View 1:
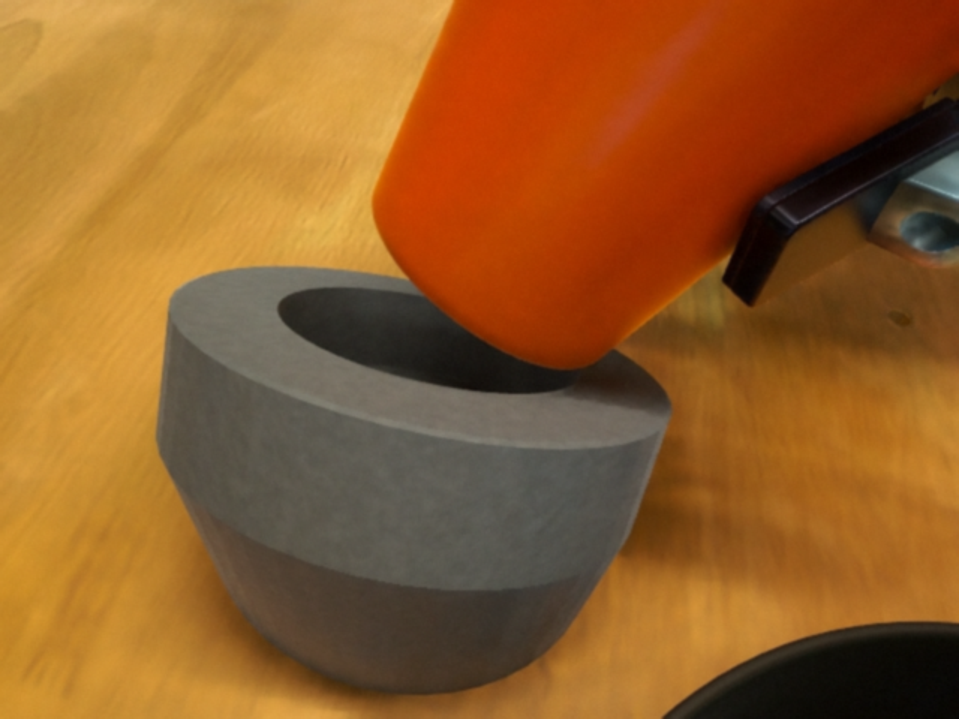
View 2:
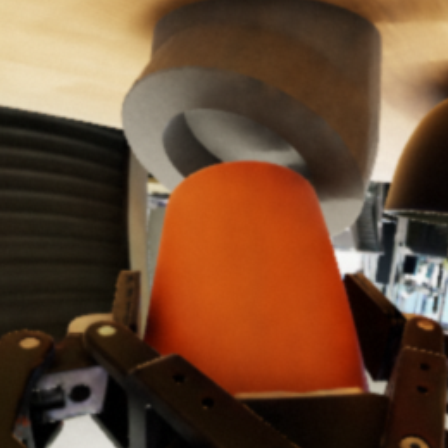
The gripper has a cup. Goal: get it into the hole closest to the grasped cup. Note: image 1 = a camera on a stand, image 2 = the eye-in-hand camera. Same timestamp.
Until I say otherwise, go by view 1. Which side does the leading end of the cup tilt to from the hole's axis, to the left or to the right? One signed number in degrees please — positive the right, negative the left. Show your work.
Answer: Leading end at (484, 279)
50 mm back along its center line: (648, 64)
If it were straight, that would be at (547, 19)
The difference has a component of 102.6 px to the right
At about 5.55 px/mm, that's 102.6 / 5.55 = 18.5 mm
Its rear end leans asin(18.5 / 50) = 22° that way, so its leading end points to the left
So: -22
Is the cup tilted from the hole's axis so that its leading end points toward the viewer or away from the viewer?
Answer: away
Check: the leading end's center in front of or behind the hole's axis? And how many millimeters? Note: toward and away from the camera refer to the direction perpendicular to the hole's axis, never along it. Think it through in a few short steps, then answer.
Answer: View 1: leading end at (484, 279), hole at (434, 332)
View 2: leading end at (241, 200), hole at (235, 168)
Let g be the gap along the axis, d the offset away from view 1's camera, and s the offset to the right in view 1
s ≈ 7.9 mm
In view 1 it looks 13.1 mm out along the axis: 0.96 g + 0.26 d - 0.01 s = 13.1
In view 2 it looks 7.4 mm across the axis (right is positive): -0.74 d + 0.67 s = 7.4
Solving: g = 14.5 mm, d = -2.8 mm
So: 2.8 mm in front
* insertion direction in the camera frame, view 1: [-0.23, 0.93, 0.29]
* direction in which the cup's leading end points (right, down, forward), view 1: [-0.56, 0.69, 0.45]
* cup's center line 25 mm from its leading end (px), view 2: (245, 260)
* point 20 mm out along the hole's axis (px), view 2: (216, 208)
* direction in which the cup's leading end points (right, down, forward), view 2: [0.04, -0.91, 0.41]
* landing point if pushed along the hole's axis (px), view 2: (255, 172)
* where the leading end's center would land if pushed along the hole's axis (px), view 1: (468, 344)
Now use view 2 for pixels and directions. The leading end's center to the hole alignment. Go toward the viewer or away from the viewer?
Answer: away
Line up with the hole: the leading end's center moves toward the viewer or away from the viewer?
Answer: away
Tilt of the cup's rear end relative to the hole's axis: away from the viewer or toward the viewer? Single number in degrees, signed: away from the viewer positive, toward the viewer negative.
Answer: -7
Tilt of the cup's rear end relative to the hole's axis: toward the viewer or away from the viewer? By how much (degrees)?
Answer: 7 degrees toward
